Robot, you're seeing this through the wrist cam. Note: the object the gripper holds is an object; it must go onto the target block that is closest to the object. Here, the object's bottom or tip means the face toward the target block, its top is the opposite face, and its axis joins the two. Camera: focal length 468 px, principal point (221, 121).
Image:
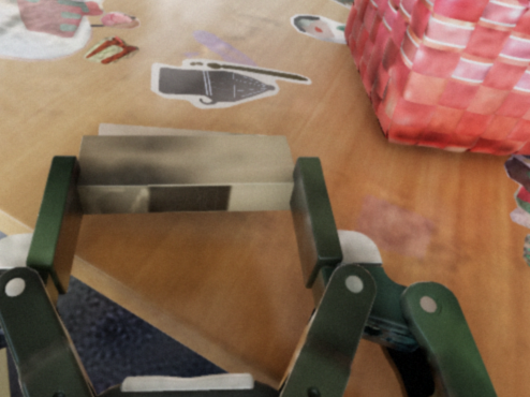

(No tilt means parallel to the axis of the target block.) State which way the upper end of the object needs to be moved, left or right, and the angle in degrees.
Right, 5 degrees
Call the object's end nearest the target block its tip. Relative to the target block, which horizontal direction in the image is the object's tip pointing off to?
Right
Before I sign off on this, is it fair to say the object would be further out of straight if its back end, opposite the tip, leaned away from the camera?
No
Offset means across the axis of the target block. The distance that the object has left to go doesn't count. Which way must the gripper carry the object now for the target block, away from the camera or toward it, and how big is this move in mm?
Away from the camera, 28.3 mm.
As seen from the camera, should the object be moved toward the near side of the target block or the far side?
far
